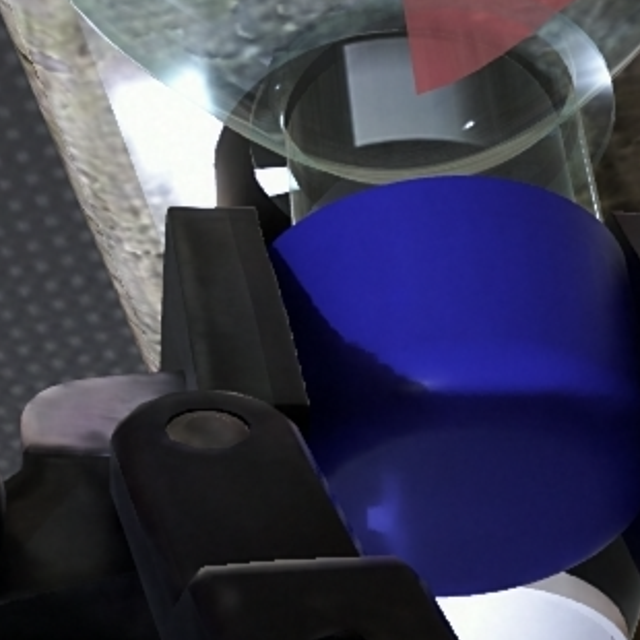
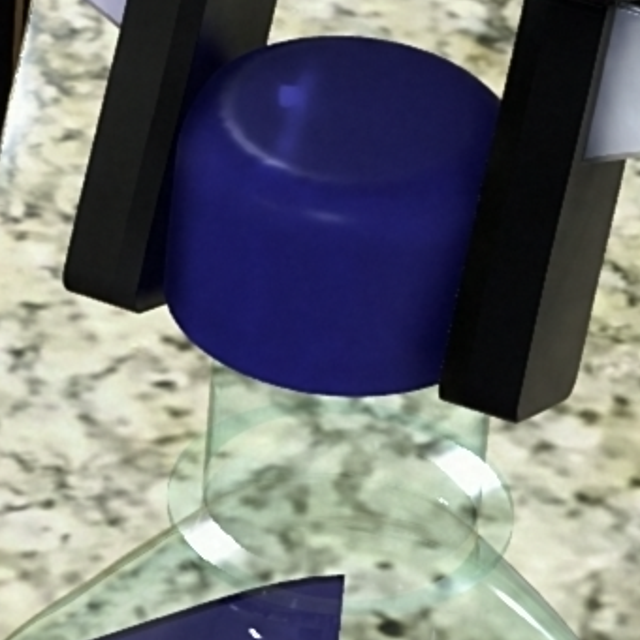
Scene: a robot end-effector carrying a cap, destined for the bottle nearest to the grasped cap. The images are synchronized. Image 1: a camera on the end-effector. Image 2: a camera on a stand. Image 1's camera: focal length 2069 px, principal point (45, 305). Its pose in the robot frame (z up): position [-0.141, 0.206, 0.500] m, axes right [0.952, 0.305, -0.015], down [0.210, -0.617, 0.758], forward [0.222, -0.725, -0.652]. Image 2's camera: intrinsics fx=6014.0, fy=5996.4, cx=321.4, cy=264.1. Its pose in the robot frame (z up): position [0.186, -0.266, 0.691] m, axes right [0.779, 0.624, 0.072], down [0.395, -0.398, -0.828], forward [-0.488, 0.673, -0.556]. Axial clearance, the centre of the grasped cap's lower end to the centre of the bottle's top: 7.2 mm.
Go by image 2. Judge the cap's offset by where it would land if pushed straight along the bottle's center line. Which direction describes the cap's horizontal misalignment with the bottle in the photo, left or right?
Left

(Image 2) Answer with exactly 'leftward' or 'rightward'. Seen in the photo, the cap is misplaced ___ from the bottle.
leftward

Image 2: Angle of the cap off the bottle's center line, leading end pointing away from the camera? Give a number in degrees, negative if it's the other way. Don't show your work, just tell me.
+1

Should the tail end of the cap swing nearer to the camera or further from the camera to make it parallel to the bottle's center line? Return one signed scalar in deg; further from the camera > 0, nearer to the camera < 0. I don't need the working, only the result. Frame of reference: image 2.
+1

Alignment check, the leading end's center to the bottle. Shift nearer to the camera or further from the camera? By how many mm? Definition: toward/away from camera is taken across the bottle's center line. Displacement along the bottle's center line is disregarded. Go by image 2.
1.9 mm nearer

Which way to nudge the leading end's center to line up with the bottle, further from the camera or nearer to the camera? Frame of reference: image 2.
nearer
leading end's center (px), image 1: (430, 305)
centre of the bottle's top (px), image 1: (448, 248)
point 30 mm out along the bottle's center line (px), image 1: (493, 549)
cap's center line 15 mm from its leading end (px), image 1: (452, 456)
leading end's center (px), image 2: (337, 297)
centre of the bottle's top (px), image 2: (352, 377)
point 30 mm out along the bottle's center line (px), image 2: (378, 95)
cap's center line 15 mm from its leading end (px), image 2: (350, 158)
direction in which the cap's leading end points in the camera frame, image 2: [-0.08, 0.82, 0.57]
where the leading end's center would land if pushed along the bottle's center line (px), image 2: (331, 363)
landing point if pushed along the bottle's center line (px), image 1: (420, 238)
